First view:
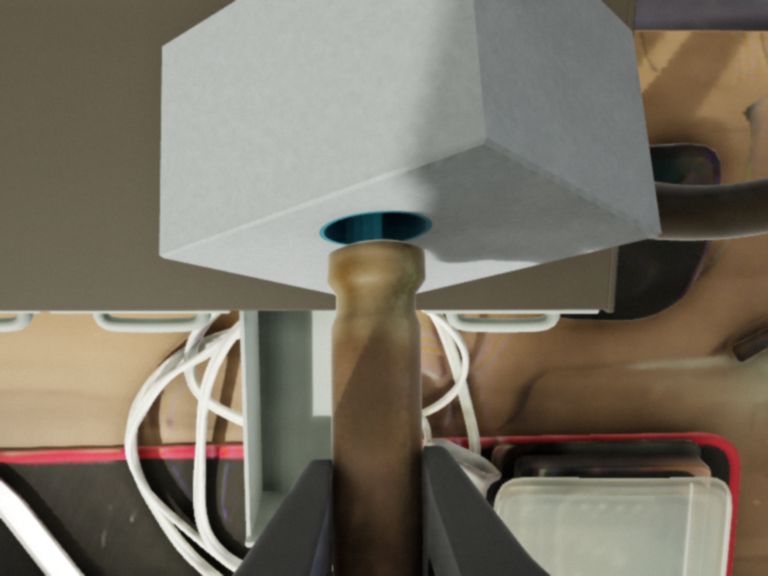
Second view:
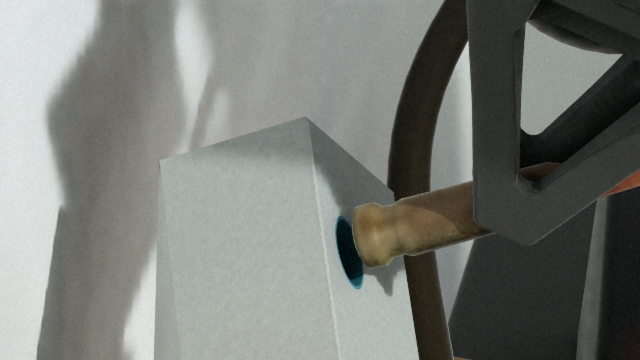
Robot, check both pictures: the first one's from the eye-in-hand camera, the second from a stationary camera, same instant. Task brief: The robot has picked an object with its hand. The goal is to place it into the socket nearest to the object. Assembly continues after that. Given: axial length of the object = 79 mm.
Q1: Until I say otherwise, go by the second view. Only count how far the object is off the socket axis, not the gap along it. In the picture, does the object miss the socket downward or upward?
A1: It misses upward in the picture.
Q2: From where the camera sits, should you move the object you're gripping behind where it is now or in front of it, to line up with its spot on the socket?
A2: Behind
